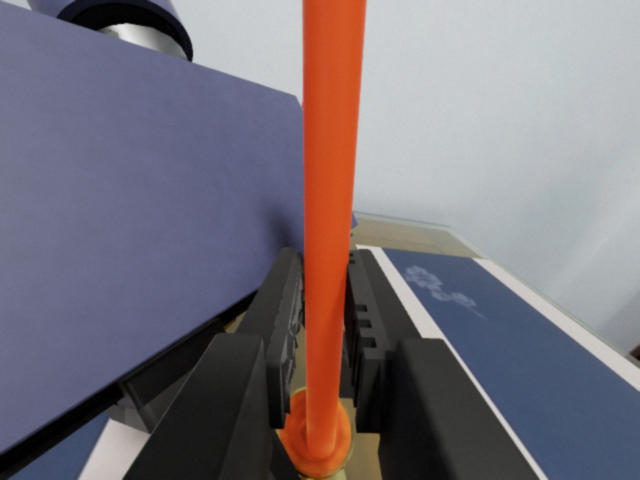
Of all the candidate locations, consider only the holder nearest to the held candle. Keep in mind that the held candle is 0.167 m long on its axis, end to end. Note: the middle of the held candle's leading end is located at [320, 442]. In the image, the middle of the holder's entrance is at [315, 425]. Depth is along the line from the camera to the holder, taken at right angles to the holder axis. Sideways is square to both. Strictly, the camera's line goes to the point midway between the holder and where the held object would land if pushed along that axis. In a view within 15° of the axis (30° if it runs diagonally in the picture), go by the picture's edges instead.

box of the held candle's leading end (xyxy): [306, 426, 334, 459]
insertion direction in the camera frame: [-0.21, 0.87, 0.45]
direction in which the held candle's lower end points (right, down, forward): [-0.01, 0.90, 0.44]
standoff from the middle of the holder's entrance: 1.1 mm
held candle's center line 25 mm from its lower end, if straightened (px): [335, 408]
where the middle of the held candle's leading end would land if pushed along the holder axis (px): [320, 443]
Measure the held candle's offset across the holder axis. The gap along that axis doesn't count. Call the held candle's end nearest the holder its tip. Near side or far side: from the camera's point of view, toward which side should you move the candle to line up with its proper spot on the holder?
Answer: Far side
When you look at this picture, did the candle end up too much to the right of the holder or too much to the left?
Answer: right
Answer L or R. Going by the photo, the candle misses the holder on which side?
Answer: R
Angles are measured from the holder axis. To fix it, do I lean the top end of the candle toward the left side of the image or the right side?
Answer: Right side
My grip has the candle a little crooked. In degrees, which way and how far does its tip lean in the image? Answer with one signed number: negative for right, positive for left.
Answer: -11°
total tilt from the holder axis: 11°
